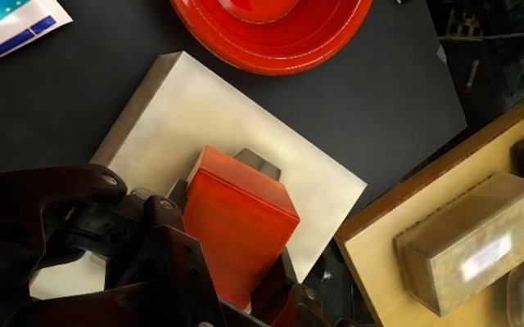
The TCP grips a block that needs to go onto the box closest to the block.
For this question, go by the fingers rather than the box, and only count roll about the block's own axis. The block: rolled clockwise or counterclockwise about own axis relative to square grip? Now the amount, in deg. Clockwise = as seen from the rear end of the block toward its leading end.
counterclockwise, 7°
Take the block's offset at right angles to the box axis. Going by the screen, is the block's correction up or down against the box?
The correction is down on the screen.
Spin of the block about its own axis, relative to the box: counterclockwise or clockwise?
counterclockwise
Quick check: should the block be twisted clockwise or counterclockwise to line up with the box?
clockwise
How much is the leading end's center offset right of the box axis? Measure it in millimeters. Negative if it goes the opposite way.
1
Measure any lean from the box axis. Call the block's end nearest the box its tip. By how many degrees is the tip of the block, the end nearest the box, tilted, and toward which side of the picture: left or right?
15° to the right
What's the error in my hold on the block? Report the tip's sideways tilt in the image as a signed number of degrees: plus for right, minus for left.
15°
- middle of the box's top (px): [219, 232]
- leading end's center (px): [224, 203]
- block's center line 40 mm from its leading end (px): [223, 237]
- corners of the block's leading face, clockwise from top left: [206, 143], [285, 185], [241, 258], [163, 222]
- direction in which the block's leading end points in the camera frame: [-0.08, -0.25, 0.97]
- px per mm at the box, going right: 1.8
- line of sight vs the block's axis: 21°
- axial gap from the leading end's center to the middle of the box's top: 11 mm
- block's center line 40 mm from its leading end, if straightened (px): [248, 237]
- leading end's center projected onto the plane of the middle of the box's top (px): [219, 196]
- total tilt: 15°
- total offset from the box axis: 21 mm
